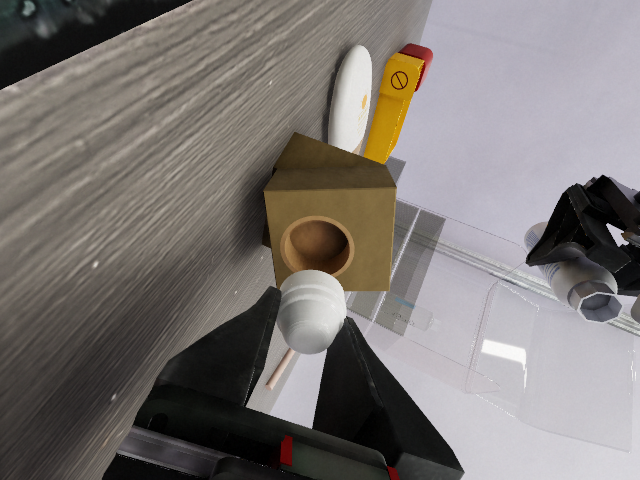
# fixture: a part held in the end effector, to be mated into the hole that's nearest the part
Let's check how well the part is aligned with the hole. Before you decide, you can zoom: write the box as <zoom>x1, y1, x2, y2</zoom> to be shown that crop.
<zoom>210, 170, 390, 350</zoom>
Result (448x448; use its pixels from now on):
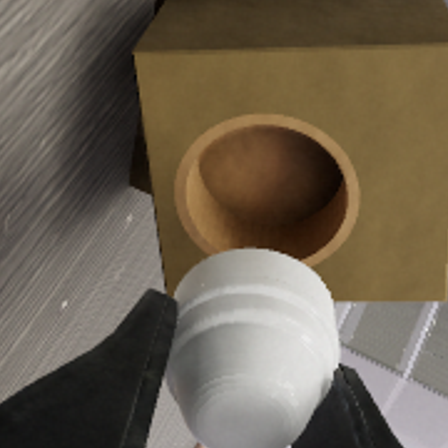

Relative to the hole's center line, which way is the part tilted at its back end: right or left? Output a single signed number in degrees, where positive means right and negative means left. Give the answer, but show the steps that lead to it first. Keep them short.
Leading end at x=253, y=314
30 mm back along its center line: x=242, y=424
If it were straight, that would be at x=239, y=422
The difference has a component of 4.0 px right
At about 5.73 px/mm, that's 4.0 / 5.73 = 0.7 mm
Its back end leans asin(0.7 / 30) = 1° that way, so its leading end points left
=> 1

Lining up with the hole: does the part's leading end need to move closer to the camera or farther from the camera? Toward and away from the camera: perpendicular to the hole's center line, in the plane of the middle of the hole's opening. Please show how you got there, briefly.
Leading end at x=253, y=314, hole at x=266, y=198
Gap along the axis ≈ 24.0 mm
Pushed straight in, it lands at x=261, y=250
Its miss has a component of 51.7 px farther from the camera
Scale that way ≈ 3.67 px/mm
Offset = 51.7 / 3.67 = 14.1 mm
=> closer

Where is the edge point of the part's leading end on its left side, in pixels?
x=172, y=305

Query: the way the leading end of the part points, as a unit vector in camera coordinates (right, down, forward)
[0.04, -0.48, 0.88]
